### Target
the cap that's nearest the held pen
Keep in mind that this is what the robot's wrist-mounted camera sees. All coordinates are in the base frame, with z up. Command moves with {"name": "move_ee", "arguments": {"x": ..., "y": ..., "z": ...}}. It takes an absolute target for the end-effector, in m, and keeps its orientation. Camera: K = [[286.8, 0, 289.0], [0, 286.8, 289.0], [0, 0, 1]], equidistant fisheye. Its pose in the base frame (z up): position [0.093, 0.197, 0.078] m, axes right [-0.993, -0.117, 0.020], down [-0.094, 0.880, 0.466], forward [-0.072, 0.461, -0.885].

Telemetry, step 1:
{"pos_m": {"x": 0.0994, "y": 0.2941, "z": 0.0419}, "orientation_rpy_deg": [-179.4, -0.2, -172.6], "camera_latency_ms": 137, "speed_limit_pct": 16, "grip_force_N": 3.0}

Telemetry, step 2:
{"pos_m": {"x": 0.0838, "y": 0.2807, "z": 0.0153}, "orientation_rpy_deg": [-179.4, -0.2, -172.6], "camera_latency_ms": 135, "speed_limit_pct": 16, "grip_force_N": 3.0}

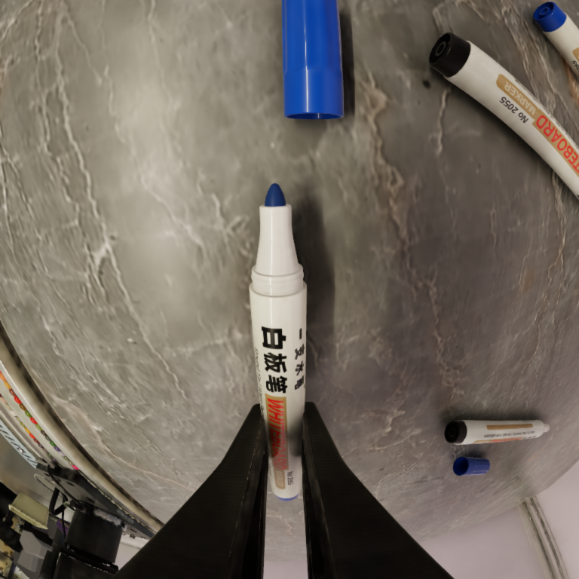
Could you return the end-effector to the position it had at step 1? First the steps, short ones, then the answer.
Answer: Now at {"x": 0.0838, "y": 0.2807, "z": 0.0153}
Move by {"x": 0.0156, "y": 0.0134, "z": 0.0266}
x: 0.0838 + 0.0156 = 0.0994
y: 0.2807 + 0.0134 = 0.2941
z: 0.0153 + 0.0266 = 0.0419
So: {"name": "move_ee", "arguments": {"x": 0.0994, "y": 0.2941, "z": 0.0419}}
